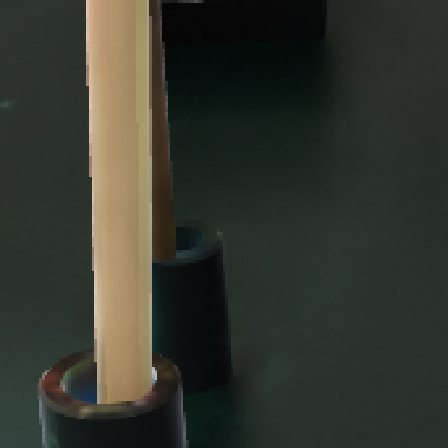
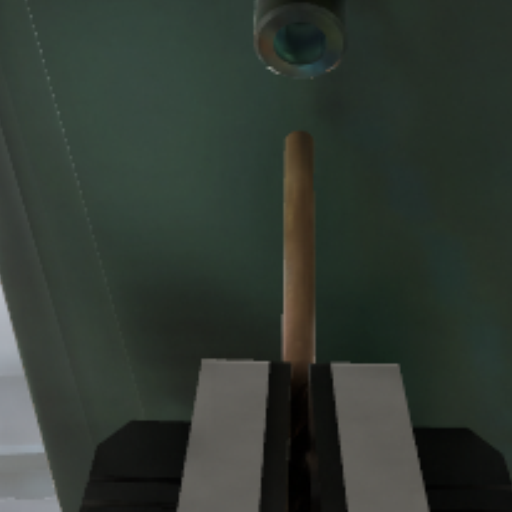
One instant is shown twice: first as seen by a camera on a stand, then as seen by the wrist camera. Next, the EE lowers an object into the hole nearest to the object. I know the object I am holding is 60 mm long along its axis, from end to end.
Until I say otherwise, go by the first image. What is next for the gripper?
Shift the object 0.15 cm to the right and 0.80 cm further from the camera. Then guide it straight in.
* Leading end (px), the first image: (162, 255)
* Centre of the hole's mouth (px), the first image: (178, 239)
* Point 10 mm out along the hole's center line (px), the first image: (170, 141)
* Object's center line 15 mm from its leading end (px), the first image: (152, 107)
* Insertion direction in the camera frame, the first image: [0.07, 0.86, 0.50]
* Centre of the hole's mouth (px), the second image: (300, 44)
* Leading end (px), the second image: (299, 140)
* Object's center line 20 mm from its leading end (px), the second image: (298, 302)
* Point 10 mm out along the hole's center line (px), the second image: (297, 118)
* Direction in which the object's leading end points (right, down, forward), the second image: [0.03, -0.65, 0.76]
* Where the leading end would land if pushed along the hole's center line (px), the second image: (300, 119)
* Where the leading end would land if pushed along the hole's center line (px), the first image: (165, 283)
